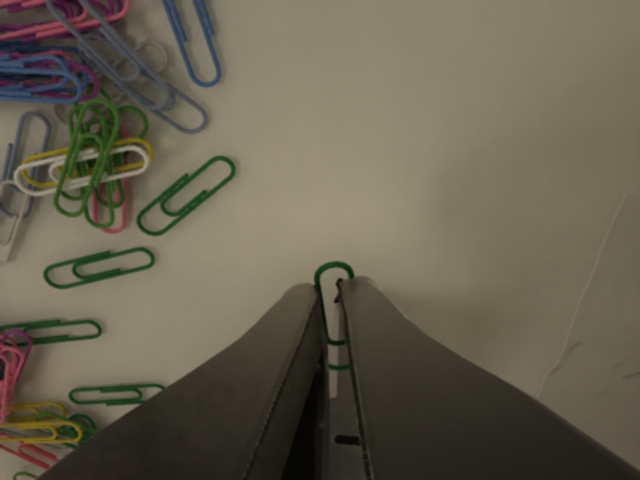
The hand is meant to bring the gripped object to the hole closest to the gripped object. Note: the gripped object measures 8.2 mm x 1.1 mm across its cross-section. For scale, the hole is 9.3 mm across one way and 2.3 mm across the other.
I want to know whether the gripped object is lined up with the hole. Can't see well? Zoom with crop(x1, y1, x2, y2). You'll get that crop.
crop(210, 180, 510, 480)
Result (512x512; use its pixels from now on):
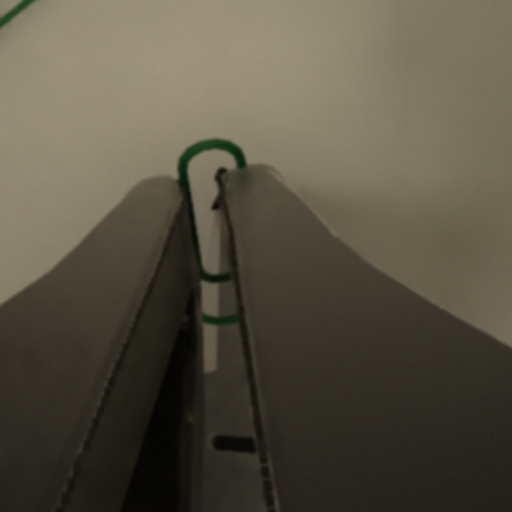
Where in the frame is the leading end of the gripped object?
[228, 322]
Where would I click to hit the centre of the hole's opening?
[250, 445]
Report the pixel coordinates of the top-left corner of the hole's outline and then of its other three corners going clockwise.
[211, 434], [287, 440], [289, 456], [211, 449]
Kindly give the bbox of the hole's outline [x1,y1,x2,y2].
[211, 434, 289, 456]
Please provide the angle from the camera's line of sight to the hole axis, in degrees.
38.3 degrees
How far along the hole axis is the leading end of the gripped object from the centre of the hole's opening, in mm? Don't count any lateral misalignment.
12.7 mm
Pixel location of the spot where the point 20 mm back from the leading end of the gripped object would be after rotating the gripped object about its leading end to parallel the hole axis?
[256, 195]
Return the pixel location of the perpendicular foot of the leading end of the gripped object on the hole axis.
[268, 375]
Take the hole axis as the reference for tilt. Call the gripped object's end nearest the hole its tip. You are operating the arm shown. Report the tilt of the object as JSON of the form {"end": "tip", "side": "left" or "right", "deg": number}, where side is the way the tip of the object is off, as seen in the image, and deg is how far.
{"end": "tip", "side": "right", "deg": 11.2}
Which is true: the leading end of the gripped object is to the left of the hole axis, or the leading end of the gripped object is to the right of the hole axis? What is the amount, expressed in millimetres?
left, 5.9 mm
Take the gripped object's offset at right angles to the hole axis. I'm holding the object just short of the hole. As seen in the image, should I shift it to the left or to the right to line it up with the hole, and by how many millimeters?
To the right, 5.9 mm
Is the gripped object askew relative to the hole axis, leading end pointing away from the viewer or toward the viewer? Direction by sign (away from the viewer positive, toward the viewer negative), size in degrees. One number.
11.7
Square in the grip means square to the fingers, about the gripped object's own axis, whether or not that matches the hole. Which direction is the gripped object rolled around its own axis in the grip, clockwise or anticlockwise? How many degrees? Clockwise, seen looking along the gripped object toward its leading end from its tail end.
anticlockwise, 6.2 degrees
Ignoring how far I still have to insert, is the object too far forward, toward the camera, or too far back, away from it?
It's too far back.
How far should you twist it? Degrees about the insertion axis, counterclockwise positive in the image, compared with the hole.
-7.7
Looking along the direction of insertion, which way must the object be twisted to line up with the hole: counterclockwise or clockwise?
clockwise
